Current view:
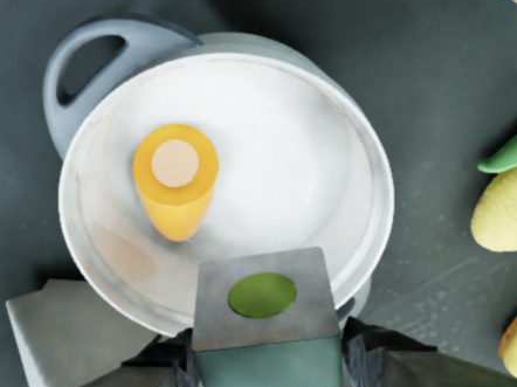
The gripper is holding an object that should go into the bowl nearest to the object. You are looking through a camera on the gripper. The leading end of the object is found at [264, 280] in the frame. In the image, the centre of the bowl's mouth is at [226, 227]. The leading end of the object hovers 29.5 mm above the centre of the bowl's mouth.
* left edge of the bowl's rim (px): [67, 231]
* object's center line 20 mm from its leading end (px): [266, 326]
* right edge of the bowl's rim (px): [388, 222]
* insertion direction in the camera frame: [0.01, -0.62, 0.79]
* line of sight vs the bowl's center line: 32 degrees
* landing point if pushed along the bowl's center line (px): [260, 229]
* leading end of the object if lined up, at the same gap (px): [224, 278]
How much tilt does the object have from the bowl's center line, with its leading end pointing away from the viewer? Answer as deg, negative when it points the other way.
-1
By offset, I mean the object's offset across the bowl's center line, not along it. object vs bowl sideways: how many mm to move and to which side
12.1 mm, left
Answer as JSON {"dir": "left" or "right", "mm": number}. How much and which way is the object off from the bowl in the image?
{"dir": "right", "mm": 12.1}
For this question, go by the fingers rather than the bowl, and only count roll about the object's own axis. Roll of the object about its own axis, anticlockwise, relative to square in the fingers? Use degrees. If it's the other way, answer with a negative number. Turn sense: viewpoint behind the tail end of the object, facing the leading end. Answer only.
8
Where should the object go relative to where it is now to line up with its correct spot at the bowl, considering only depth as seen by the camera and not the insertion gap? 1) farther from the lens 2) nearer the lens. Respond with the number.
2
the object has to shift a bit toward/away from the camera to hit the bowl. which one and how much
toward, 1.3 mm
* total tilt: 1 degree
